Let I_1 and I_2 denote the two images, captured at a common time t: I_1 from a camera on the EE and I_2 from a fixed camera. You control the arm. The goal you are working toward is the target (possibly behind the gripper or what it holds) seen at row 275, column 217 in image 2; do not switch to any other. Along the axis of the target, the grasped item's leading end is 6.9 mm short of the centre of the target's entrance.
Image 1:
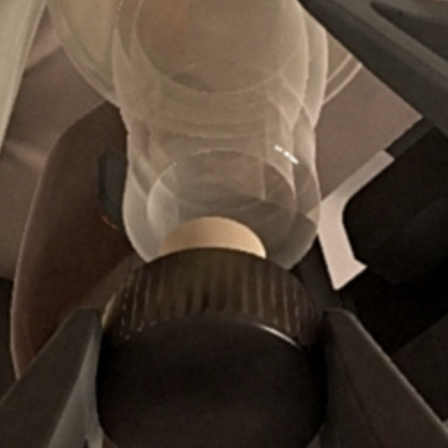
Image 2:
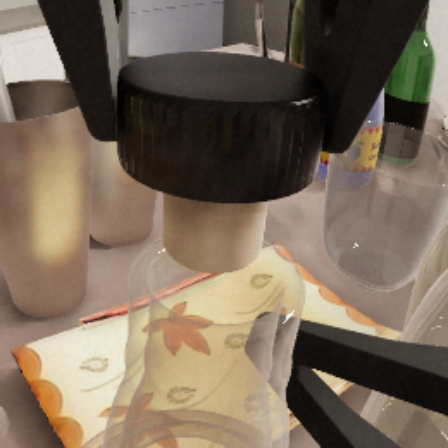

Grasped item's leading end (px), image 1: [211, 255]
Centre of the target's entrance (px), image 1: [222, 216]
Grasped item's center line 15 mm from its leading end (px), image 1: [211, 331]
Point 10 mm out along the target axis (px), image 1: [222, 260]
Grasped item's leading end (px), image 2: [211, 246]
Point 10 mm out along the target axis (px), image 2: [222, 224]
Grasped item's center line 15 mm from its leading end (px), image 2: [218, 157]
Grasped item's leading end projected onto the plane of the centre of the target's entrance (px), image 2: [208, 282]
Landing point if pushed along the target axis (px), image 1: [211, 226]

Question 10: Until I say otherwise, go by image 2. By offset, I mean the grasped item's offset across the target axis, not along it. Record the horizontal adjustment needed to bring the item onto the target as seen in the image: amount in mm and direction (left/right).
1.4 mm right

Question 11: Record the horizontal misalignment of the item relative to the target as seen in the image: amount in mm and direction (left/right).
1.4 mm left

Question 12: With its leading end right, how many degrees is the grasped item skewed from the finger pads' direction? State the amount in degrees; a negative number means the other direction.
0

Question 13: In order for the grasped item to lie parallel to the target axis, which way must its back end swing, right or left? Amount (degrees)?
0°

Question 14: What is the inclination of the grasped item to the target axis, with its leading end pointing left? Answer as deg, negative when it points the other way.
0

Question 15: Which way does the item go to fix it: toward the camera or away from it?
Away from the camera, 1.9 mm.

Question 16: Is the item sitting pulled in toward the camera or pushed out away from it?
Pulled in toward the camera, 1.9 mm.
